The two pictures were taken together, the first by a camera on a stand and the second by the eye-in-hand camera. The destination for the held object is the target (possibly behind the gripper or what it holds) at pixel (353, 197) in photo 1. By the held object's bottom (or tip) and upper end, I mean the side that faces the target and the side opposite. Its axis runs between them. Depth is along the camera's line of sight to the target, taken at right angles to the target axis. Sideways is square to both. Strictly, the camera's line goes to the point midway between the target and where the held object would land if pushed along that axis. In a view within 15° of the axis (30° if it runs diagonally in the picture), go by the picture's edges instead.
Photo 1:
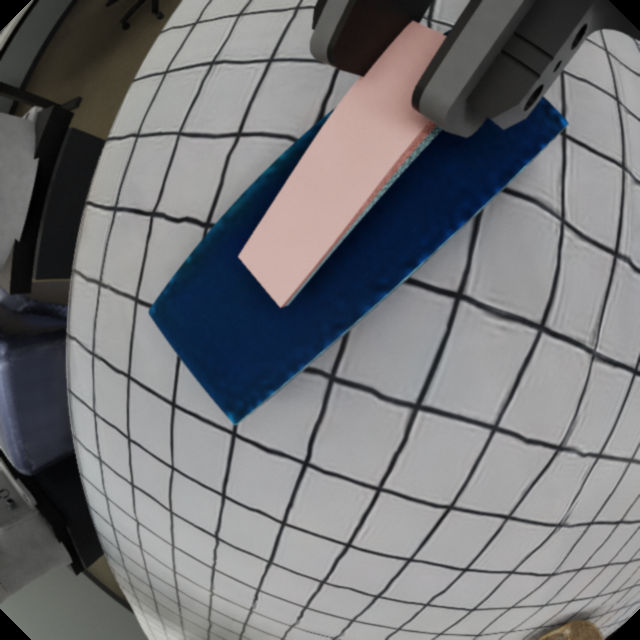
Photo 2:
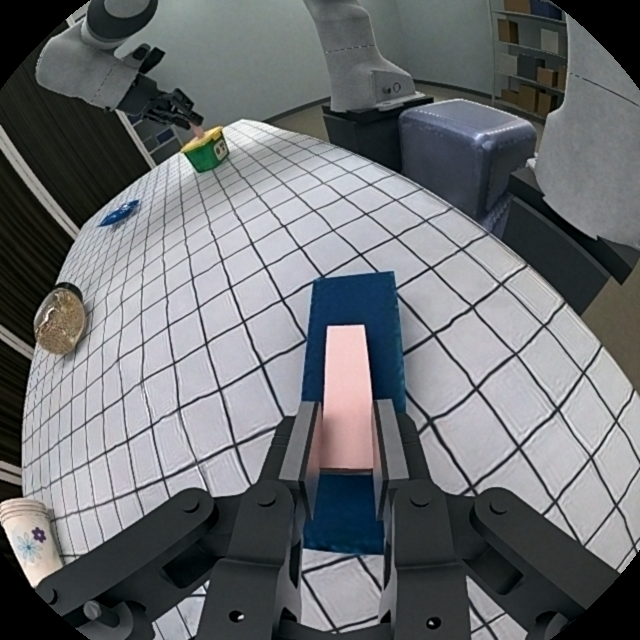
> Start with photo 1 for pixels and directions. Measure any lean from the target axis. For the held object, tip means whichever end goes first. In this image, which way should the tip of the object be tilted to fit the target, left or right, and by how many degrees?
Left, 15 degrees

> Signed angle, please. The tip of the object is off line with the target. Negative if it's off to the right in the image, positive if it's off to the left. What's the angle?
-15°

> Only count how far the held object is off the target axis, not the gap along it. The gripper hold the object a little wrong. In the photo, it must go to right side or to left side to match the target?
Left side

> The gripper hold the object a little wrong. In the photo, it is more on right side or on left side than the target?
Right side

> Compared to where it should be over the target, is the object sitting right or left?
right

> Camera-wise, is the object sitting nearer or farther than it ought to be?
farther

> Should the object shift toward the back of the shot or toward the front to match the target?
Toward the front

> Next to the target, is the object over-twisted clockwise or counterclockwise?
counterclockwise

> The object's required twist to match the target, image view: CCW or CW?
CW

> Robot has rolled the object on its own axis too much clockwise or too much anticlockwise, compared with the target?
anticlockwise
